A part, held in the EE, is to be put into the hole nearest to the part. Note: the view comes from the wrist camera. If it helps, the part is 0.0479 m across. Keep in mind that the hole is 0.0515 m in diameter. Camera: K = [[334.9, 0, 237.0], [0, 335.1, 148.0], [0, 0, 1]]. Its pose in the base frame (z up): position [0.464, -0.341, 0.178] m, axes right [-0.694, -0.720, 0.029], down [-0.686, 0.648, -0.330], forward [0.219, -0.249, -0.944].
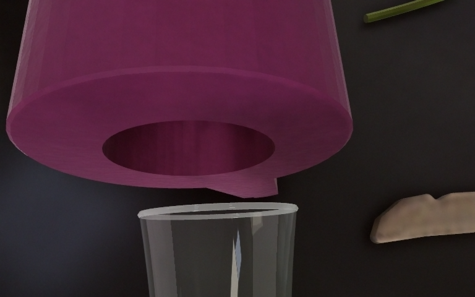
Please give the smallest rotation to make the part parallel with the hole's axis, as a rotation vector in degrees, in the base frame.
[3, 4, 0]

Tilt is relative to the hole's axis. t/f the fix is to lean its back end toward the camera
true

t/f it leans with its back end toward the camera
false

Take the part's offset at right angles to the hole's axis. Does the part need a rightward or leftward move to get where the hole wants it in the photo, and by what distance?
Leftward, 8 mm

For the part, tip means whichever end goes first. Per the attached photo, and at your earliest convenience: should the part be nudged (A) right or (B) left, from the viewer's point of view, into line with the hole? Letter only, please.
B

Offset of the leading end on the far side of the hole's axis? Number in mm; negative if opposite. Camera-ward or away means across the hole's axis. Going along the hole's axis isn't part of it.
+4

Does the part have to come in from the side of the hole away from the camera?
Yes

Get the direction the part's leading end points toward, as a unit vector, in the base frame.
[0.75, -0.66, 0.09]

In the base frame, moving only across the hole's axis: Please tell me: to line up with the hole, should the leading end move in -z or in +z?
+z

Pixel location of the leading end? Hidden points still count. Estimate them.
(219, 210)

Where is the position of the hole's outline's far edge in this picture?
(194, 175)

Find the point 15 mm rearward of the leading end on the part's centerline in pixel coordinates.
(220, 261)

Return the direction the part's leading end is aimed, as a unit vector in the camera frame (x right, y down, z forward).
[-0.05, -0.97, 0.24]

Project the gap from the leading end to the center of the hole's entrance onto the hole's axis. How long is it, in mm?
17 mm

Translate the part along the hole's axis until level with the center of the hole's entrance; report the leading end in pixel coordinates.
(217, 158)

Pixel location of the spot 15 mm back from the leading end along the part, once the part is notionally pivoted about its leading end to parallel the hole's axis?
(220, 261)
